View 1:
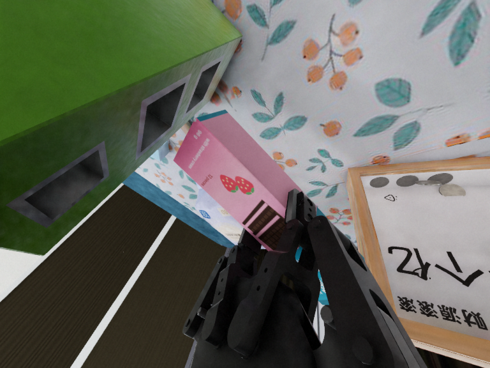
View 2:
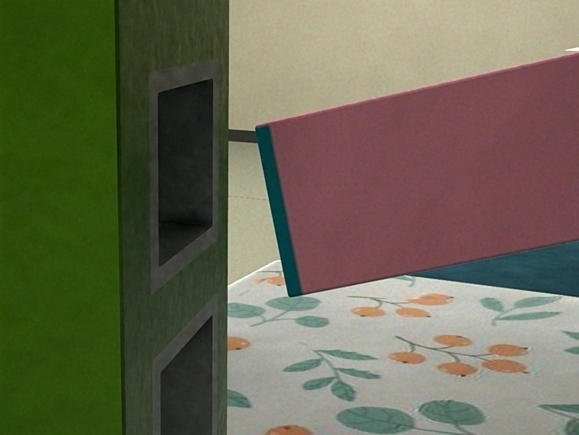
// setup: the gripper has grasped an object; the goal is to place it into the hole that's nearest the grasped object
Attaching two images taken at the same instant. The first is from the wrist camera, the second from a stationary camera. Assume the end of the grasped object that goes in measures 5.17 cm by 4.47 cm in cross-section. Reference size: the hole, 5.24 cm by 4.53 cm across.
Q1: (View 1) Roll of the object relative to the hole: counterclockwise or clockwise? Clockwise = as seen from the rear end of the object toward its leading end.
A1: Clockwise

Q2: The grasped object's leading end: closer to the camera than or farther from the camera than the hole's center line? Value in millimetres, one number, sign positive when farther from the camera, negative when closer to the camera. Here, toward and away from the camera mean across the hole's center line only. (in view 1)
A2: 6.5

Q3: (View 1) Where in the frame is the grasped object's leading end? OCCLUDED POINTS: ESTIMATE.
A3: (198, 134)

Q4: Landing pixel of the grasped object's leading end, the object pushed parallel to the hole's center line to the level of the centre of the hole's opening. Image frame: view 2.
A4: (189, 201)

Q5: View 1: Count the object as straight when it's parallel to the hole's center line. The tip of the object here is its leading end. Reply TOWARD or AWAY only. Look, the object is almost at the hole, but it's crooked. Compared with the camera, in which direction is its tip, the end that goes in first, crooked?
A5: AWAY

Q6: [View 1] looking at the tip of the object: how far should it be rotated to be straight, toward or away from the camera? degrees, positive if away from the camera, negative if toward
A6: -12°

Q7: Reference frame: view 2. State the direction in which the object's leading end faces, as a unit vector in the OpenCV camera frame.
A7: [-0.96, 0.20, 0.19]

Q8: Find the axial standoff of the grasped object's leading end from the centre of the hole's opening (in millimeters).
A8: 28.5 mm

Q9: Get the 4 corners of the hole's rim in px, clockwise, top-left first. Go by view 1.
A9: (147, 105), (185, 82), (171, 126), (140, 153)

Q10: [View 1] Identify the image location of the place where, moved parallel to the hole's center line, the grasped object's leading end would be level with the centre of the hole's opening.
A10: (169, 112)

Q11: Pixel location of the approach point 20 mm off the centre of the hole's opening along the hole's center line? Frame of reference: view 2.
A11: (257, 169)

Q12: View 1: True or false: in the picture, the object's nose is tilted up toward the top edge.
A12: True

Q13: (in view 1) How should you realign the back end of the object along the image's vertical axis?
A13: Tilt it up

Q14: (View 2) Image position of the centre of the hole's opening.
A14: (188, 166)

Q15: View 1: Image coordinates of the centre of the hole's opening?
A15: (162, 118)

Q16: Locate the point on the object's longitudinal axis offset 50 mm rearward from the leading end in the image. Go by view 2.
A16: (467, 169)

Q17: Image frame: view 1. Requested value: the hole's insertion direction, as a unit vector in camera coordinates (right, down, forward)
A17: [-0.77, -0.55, -0.30]

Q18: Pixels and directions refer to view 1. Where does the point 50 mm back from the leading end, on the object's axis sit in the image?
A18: (237, 173)

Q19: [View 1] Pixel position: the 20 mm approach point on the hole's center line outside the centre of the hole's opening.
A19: (184, 134)

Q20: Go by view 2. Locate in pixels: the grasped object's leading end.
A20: (288, 207)

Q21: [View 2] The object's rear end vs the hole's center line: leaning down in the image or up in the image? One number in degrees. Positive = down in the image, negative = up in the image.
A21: -15

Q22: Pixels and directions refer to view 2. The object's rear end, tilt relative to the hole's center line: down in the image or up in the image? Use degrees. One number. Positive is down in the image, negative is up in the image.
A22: -15

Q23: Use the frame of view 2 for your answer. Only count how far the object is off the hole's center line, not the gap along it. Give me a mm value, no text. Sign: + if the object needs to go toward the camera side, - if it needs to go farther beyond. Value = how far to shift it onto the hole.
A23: 2.8

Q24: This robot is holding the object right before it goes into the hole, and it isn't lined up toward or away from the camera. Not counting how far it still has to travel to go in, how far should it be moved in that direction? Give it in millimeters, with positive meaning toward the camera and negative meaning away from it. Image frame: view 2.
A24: +2.8 mm
